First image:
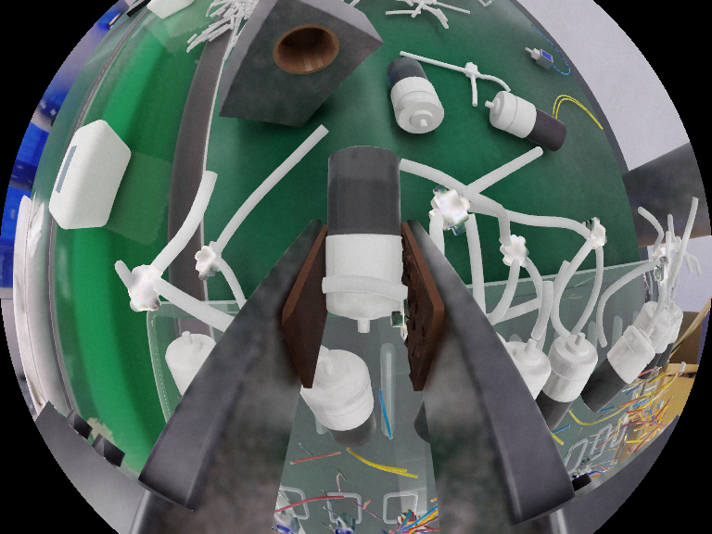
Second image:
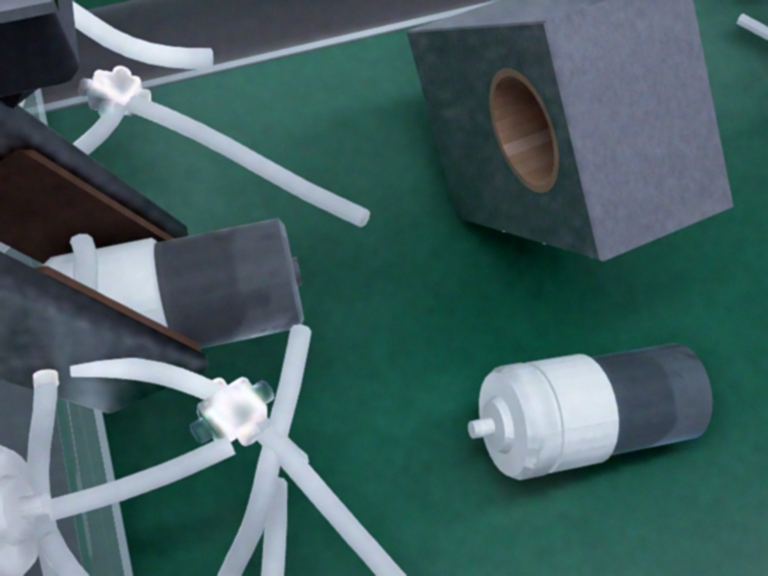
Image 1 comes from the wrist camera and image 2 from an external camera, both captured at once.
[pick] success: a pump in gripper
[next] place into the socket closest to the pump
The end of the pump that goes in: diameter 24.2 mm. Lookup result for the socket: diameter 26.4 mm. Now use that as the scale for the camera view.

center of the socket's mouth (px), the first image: [306, 50]
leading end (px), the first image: [363, 155]
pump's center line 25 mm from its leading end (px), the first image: [364, 225]
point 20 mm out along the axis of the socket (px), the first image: [313, 75]
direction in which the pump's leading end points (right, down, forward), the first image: [0.00, -1.00, -0.05]
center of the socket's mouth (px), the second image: [522, 131]
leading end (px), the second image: [299, 270]
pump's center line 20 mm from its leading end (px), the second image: [208, 289]
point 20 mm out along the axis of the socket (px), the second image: [447, 159]
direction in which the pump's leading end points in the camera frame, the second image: [0.98, -0.20, 0.07]
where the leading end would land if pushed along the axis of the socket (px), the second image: [538, 178]
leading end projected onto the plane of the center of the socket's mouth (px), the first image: [329, 55]
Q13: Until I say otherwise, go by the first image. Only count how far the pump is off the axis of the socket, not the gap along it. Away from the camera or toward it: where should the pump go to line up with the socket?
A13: Toward it
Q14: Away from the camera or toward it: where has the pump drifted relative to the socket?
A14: Away from it
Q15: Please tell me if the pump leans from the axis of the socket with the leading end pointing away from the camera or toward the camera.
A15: toward
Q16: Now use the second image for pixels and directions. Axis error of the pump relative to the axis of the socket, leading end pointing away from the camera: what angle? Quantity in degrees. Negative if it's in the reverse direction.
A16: -13
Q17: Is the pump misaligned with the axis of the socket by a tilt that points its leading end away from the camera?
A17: no
